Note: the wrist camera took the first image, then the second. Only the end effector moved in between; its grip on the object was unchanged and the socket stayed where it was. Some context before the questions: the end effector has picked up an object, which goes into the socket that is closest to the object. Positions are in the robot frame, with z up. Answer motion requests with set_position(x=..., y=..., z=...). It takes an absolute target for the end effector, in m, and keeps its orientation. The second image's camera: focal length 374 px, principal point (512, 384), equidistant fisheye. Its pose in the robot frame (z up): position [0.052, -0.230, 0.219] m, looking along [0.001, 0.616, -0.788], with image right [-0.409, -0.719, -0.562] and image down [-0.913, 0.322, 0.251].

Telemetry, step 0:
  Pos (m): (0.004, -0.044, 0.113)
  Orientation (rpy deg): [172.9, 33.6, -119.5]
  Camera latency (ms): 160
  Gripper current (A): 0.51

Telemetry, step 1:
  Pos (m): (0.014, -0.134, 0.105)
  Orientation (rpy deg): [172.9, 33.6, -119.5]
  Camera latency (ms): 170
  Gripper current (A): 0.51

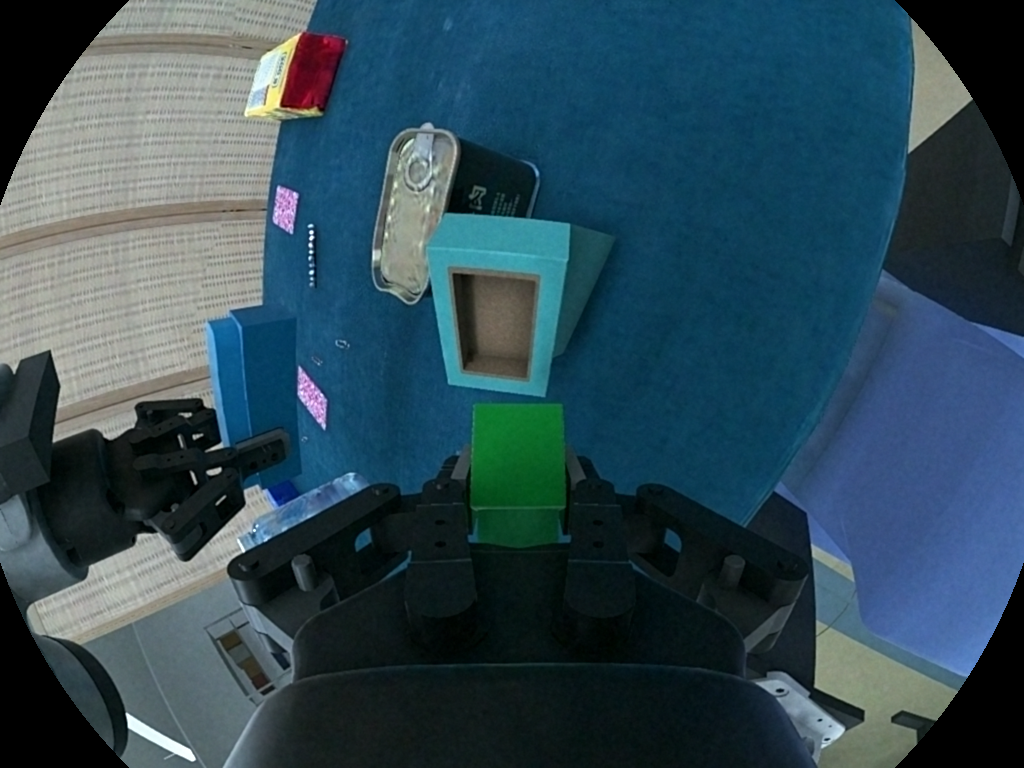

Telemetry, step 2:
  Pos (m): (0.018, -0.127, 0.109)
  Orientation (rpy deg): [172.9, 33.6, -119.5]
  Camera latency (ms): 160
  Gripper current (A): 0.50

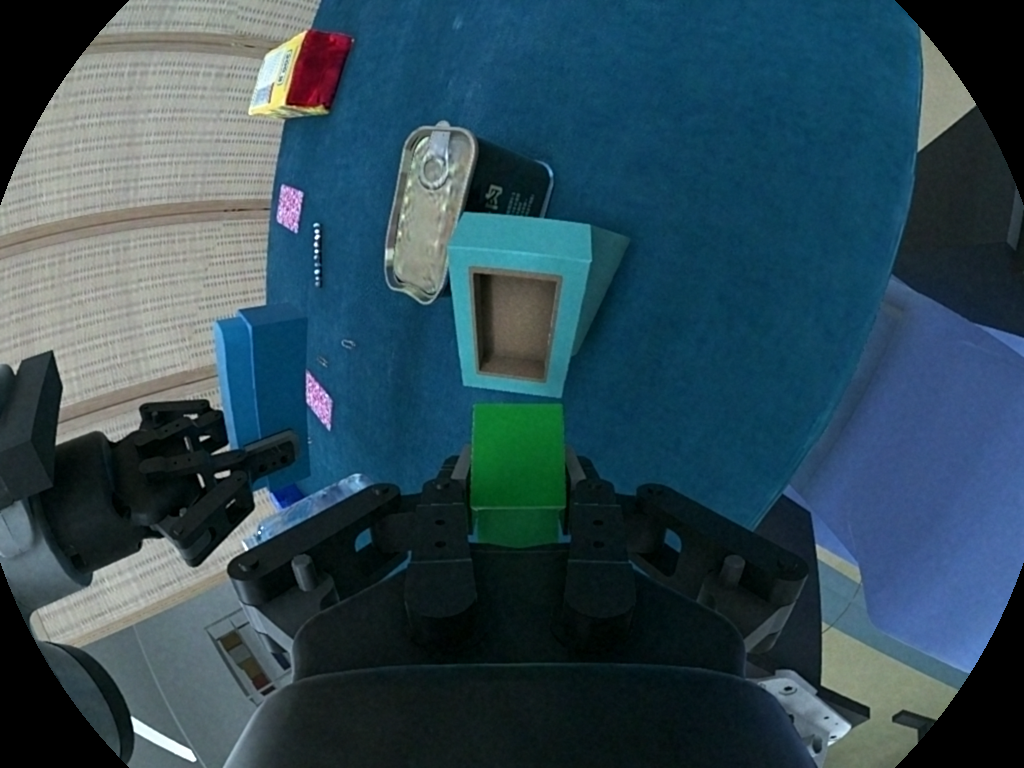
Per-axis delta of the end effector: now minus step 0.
(0.014, -0.083, -0.004)
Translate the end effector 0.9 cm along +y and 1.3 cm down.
set_position(x=0.018, y=-0.118, z=0.096)
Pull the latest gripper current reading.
0.50 A
